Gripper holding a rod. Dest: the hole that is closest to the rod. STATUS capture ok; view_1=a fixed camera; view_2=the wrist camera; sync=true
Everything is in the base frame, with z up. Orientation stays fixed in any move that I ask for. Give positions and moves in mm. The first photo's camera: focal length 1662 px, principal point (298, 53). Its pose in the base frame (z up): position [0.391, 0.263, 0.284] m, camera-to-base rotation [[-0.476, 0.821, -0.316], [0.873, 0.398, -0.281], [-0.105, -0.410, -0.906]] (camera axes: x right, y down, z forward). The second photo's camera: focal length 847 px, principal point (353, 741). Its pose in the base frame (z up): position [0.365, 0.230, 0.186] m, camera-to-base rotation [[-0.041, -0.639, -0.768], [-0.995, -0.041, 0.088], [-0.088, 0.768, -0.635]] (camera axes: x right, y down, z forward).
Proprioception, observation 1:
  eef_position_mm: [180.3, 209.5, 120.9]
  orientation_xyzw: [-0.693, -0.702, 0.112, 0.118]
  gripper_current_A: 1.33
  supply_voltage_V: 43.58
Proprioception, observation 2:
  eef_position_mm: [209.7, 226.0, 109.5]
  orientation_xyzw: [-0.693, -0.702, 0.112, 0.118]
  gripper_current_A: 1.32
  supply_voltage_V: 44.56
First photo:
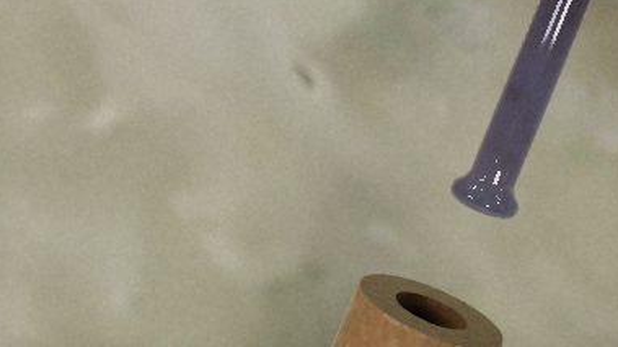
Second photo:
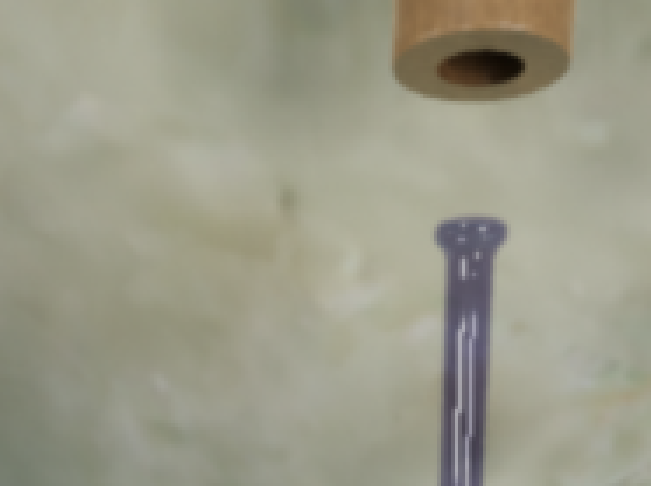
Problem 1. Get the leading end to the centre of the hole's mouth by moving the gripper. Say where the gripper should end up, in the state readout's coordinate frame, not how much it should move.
[225.3, 225.9, 105.5]
